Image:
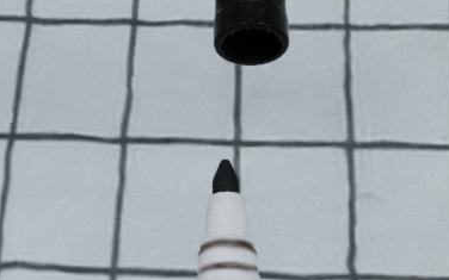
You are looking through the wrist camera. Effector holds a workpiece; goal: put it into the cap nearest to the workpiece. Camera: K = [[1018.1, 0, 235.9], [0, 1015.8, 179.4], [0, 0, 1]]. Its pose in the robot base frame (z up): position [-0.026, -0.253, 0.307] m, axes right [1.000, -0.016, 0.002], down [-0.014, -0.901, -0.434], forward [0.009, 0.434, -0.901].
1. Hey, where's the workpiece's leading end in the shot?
[225, 160]
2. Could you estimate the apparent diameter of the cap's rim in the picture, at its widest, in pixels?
60 px
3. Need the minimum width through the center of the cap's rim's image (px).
34 px
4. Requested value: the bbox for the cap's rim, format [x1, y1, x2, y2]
[221, 29, 281, 62]
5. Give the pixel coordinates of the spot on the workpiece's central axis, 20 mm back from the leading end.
[227, 256]
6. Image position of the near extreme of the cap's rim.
[251, 28]
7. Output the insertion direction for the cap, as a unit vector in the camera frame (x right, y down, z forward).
[-0.02, -0.90, 0.45]
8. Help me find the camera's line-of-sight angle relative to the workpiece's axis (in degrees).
66.9 degrees
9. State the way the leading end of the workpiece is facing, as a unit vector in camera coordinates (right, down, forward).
[-0.03, -0.93, 0.37]
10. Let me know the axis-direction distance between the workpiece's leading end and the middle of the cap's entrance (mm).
28.2 mm
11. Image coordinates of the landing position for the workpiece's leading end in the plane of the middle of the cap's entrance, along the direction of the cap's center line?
[223, 41]
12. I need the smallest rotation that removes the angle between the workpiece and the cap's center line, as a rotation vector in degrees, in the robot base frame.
[-4, 0, -1]
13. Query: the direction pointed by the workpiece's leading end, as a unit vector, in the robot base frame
[-0.01, 1.00, 0.06]
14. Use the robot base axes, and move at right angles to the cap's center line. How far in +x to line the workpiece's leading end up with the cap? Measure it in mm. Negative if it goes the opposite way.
5.9
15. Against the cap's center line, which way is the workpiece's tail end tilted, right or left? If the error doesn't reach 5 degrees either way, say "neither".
neither
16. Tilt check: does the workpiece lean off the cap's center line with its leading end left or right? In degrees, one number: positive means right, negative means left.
-0.6
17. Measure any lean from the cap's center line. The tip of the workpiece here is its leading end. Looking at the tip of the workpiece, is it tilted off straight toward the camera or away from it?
Toward
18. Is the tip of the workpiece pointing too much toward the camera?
Yes
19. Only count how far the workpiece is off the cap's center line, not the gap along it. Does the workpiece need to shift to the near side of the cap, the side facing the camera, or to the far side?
far
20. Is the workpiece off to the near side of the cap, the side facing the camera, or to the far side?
near
